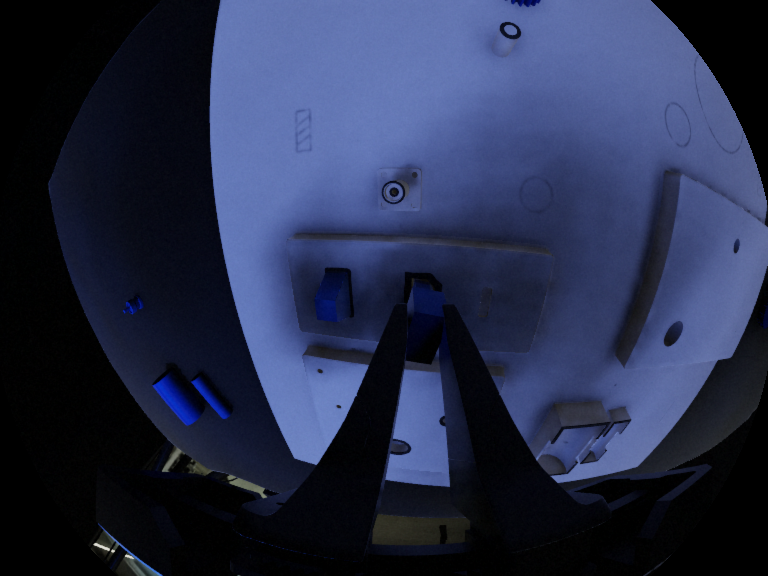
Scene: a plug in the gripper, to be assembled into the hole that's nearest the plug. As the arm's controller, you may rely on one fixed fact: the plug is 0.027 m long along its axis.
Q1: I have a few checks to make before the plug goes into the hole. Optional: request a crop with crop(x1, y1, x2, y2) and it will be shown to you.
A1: crop(350, 260, 450, 360)
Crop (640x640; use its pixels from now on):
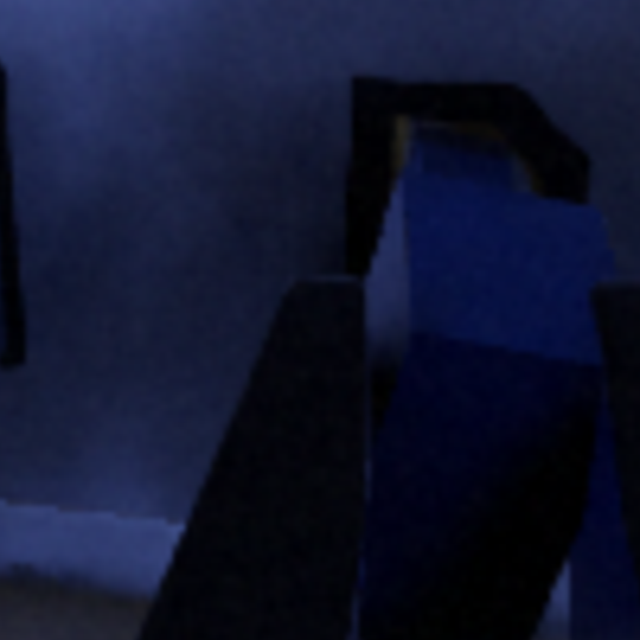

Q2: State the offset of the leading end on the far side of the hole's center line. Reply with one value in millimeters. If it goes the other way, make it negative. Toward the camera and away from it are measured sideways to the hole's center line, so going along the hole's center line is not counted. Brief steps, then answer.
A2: Leading end at (442, 247), hole at (458, 252)
Gap along the axis ≈ 2.7 mm
Pushed straight in, it lands at (445, 229)
Its miss has a component of 20.6 px nearer to the camera
Scale that way ≈ 13.42 px/mm
Offset = 20.6 / 13.42 = 1.5 mm
Answer: -1.5

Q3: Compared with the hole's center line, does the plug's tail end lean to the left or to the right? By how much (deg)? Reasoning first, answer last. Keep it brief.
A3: Leading end at (442, 247)
20 mm back along its center line: (462, 436)
If it were straight, that would be at (413, 412)
The difference has a component of 52.5 px to the right
At about 18.13 px/mm, that's 52.5 / 18.13 = 2.9 mm
Its tail end leans asin(2.9 / 20) = 8° that way, so its leading end points to the left
Answer: right, 8°

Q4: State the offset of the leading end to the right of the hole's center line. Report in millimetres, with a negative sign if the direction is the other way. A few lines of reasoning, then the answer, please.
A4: Leading end at (442, 247), hole at (458, 252)
Gap along the axis ≈ 2.7 mm
Pushed straight in, it lands at (445, 229)
Its miss has a component of 16.2 px to the left
Scale that way ≈ 15.02 px/mm
Offset = 16.2 / 15.02 = 1.1 mm
Answer: -1.1

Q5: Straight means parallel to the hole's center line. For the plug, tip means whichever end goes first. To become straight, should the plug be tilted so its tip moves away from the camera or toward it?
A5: It should be tilted so its tip moves away from the camera.

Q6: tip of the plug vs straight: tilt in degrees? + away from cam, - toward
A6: -3°

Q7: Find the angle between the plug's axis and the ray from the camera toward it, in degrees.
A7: 32°

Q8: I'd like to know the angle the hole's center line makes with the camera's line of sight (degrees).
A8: 27°
